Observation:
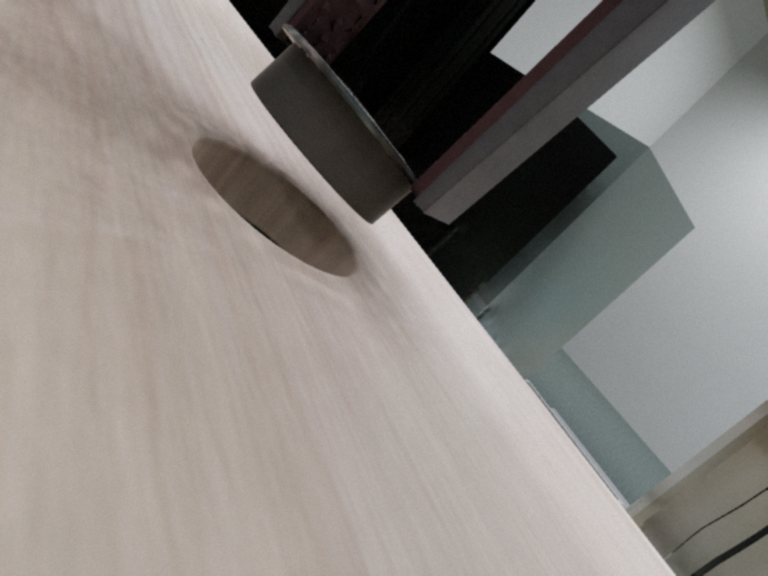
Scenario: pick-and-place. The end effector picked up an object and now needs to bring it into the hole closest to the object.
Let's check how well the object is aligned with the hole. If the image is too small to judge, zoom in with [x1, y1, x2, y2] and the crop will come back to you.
[110, 70, 430, 390]
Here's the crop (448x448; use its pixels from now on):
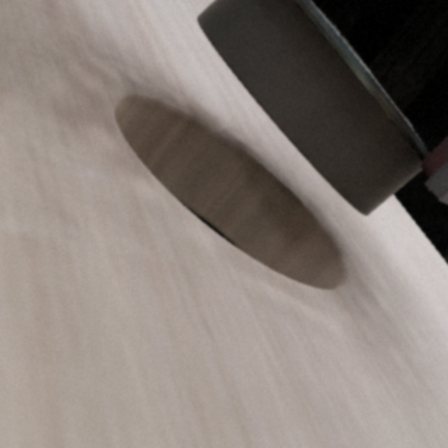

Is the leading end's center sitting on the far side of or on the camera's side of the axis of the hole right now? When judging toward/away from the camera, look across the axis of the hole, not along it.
Far side

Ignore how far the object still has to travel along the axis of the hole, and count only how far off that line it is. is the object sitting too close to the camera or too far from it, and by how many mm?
too far from the camera, 10 mm

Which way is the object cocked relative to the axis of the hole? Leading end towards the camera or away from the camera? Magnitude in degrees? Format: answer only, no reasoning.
Towards, 6°

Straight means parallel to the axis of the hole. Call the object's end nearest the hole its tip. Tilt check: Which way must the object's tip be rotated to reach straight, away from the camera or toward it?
The tip must be rotated 6° away from the camera.
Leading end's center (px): [286, 120]
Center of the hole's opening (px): [240, 190]
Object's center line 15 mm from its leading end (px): [353, 61]
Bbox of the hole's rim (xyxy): [116, 96, 345, 287]
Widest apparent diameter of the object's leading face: 262 px
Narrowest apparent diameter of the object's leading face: 19 px
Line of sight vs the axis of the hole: 74°
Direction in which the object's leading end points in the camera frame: [-0.77, 0.63, 0.13]
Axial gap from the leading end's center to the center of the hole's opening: 12 mm
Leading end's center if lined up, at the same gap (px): [285, 135]
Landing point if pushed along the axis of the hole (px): [244, 171]
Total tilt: 11°
